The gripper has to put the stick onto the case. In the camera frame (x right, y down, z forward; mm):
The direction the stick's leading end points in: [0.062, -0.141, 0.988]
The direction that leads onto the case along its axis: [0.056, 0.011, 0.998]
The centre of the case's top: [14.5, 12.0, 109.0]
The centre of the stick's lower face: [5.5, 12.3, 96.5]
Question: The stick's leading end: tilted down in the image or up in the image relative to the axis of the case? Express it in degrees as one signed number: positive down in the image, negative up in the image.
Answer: -8.7

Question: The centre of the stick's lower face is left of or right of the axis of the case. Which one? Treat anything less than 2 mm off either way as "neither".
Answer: left

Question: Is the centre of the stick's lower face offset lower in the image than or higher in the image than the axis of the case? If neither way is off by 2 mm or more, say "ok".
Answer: ok

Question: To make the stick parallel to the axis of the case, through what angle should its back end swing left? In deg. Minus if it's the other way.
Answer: -0.4
